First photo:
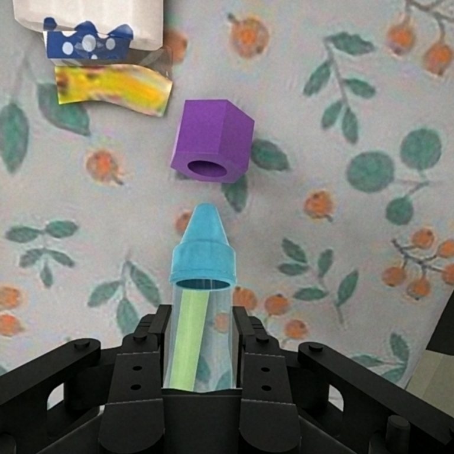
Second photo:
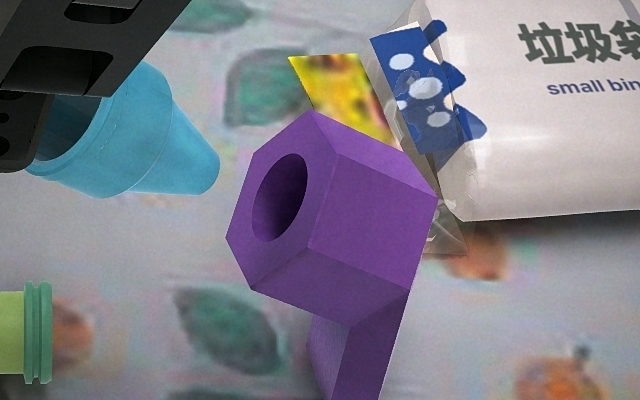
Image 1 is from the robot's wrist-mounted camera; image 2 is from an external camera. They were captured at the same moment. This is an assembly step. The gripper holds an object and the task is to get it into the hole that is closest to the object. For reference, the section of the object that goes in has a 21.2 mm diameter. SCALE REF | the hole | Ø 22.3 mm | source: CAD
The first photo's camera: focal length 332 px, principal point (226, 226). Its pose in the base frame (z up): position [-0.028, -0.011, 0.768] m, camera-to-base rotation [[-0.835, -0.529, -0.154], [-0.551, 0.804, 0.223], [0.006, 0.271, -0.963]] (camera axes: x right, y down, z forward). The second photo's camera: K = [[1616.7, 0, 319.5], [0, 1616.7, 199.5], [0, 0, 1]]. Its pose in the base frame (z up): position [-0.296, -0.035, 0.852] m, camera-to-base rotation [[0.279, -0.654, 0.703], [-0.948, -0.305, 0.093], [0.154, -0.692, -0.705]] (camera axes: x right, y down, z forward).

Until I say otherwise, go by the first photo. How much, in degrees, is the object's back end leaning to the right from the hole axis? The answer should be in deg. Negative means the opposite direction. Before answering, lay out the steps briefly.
Leading end at (206, 206)
50 mm back along its center line: (202, 300)
If it were straight, that would be at (190, 300)
The difference has a component of 11.8 px to the right
At about 2.02 px/mm, that's 11.8 / 2.02 = 5.8 mm
Its back end leans asin(5.8 / 50) = 7° that way, so its leading end points to the left
Answer: 7
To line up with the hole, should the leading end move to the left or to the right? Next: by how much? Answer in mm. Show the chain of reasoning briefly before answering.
Leading end at (206, 206), hole at (207, 169)
Gap along the axis ≈ 21.5 mm
Pushed straight in, it lands at (212, 169)
Its miss has a component of 5.1 px to the right
Scale that way ≈ 1.81 px/mm
Offset = 5.1 / 1.81 = 2.8 mm
Answer: left, 2.8 mm
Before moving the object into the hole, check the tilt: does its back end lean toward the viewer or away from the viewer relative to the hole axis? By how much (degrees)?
toward, 10°
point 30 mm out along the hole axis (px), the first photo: (198, 221)
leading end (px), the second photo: (204, 173)
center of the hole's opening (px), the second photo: (279, 197)
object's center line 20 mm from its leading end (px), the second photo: (140, 140)
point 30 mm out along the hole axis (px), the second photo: (172, 152)
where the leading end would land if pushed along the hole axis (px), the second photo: (280, 205)
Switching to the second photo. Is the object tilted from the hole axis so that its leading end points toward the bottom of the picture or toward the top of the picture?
down
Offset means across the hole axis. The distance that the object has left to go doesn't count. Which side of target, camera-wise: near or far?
Near.
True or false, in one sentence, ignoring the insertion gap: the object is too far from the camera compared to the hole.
False, it is not too far from the camera.
